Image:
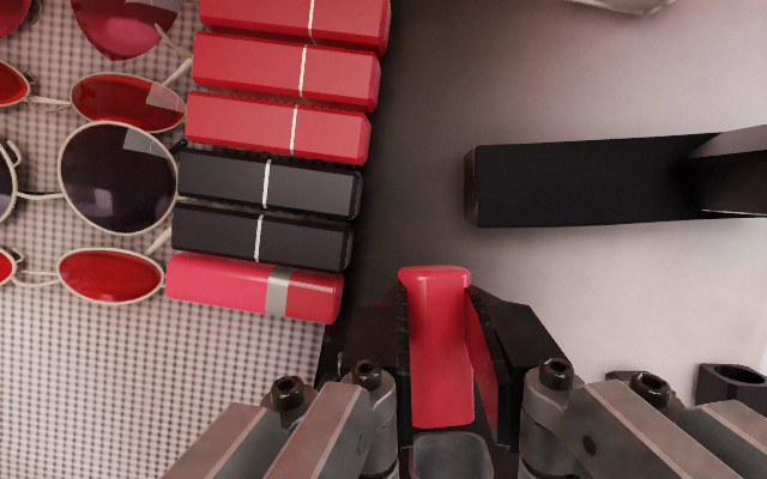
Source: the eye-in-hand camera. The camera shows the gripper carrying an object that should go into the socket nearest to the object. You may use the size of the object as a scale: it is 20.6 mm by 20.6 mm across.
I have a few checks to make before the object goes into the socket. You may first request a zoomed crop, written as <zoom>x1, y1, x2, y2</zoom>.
<zoom>300, 159, 620, 479</zoom>
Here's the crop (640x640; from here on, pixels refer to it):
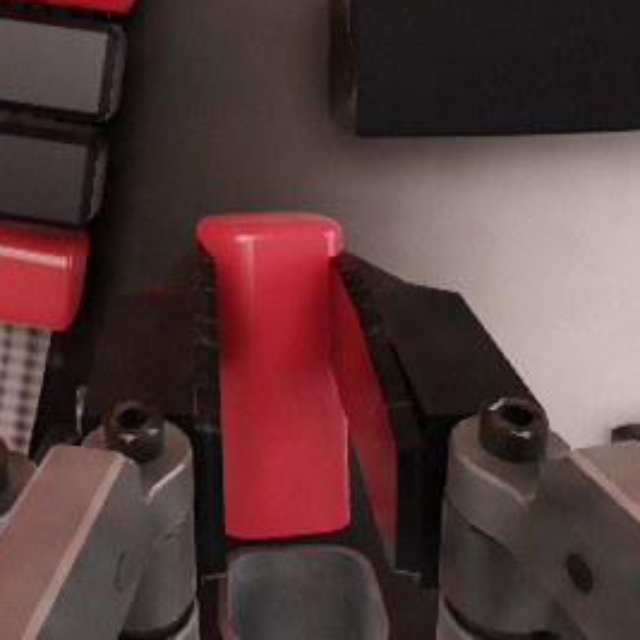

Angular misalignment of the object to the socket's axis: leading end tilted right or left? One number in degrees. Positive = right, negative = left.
-1

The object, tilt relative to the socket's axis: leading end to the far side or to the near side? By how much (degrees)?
6° to the near side

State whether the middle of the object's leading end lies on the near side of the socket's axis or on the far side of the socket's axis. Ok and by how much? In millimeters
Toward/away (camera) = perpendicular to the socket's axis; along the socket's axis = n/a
0.1 mm to the far side

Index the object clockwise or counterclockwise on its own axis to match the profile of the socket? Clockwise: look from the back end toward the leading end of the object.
Clockwise

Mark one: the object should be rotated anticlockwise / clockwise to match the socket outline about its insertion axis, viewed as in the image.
clockwise

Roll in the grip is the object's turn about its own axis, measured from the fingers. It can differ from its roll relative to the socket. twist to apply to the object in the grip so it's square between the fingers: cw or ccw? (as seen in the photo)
cw

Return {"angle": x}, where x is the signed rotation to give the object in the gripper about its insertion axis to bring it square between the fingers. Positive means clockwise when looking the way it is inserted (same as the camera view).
{"angle": 10}

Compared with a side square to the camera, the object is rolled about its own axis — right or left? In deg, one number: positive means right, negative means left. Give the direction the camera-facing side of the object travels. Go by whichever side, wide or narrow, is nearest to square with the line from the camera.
14
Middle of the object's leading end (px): (274, 503)
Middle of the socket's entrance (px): (299, 594)
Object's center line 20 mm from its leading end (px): (270, 379)
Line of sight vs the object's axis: 65°
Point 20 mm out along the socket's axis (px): (294, 478)
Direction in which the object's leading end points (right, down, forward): [0.03, 1.00, 0.02]
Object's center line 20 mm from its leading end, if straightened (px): (269, 384)
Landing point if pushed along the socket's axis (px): (278, 593)
